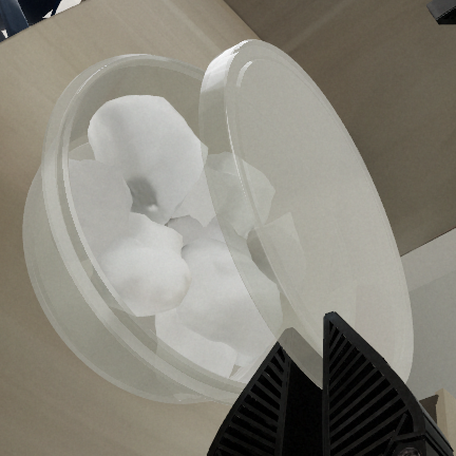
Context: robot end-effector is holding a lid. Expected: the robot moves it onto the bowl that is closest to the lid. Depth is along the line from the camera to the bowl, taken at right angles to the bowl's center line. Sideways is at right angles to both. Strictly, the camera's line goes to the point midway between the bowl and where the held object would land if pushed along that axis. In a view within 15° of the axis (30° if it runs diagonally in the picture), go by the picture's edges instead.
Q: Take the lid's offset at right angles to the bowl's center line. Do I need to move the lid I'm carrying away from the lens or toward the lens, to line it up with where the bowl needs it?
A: I need to move it toward the lens.

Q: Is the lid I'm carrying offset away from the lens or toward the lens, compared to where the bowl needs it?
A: It's offset away from the lens.

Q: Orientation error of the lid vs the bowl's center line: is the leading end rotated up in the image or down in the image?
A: Up

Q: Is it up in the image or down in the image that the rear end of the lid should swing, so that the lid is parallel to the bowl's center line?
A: Up

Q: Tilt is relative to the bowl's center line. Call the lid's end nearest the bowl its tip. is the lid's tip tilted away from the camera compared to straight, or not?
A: no

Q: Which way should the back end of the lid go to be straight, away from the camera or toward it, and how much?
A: Toward the camera, 6.1 degrees.

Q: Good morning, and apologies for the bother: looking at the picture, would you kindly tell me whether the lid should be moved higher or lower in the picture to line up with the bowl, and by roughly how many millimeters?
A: Higher, by 23.4 mm

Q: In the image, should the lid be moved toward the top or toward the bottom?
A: Top

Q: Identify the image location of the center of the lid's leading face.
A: [322, 216]

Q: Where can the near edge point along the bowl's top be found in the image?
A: [98, 280]

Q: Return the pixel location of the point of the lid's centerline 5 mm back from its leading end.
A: [333, 212]

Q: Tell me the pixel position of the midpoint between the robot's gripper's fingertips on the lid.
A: [329, 347]

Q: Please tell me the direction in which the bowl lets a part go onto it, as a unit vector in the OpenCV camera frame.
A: [-0.77, 0.45, 0.46]

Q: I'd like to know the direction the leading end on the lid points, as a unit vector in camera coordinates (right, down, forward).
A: [-0.87, 0.35, 0.35]

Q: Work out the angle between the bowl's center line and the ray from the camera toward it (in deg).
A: 56.5

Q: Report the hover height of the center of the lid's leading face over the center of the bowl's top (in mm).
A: 15.2

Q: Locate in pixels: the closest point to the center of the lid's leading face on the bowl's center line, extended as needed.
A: [266, 182]

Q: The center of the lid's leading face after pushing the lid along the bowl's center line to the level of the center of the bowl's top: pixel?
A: [295, 233]
